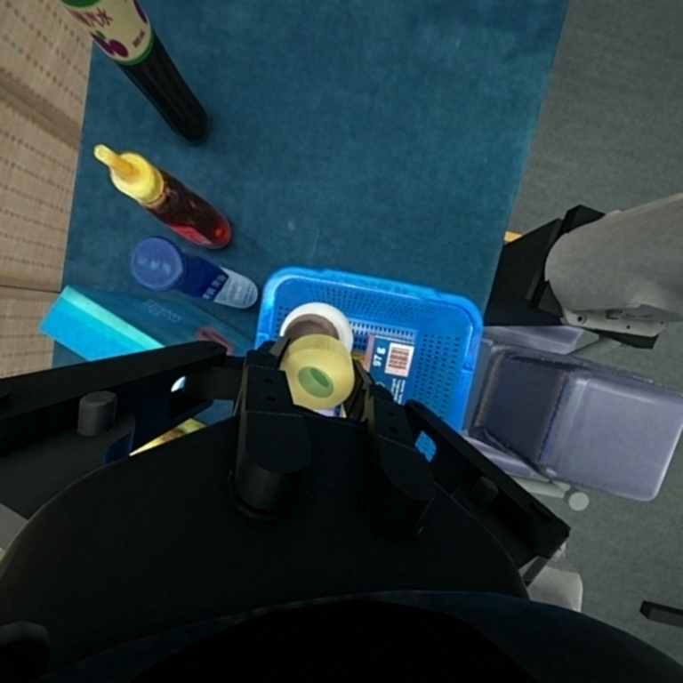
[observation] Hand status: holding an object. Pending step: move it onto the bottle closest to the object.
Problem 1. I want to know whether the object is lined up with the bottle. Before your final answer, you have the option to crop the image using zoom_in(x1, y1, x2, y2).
zoom_in(260, 310, 410, 460)
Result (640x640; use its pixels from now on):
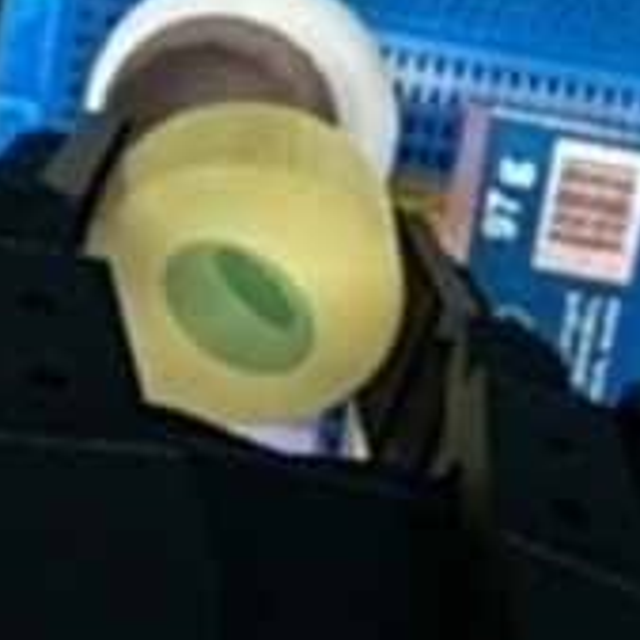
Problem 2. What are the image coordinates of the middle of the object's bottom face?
(249, 229)
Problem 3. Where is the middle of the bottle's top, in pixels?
(204, 143)
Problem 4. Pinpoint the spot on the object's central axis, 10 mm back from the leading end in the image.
(244, 271)
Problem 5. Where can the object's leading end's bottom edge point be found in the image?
(253, 342)
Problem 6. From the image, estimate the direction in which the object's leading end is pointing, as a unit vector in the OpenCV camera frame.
[-0.04, -0.46, 0.89]
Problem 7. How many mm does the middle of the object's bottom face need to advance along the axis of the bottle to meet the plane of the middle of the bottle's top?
Hard to tell when looking along the axis: roughly 7 to 22 mm. A side view would help.
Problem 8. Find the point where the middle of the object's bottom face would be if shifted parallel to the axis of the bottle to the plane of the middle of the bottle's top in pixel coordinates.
(260, 212)
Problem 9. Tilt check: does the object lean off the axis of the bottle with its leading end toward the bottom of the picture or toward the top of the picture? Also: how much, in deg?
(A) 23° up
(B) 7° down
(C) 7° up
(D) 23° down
A
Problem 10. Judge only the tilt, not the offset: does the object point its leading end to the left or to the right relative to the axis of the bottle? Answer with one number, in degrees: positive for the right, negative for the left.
-2
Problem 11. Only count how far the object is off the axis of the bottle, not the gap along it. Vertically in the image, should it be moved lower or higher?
Higher
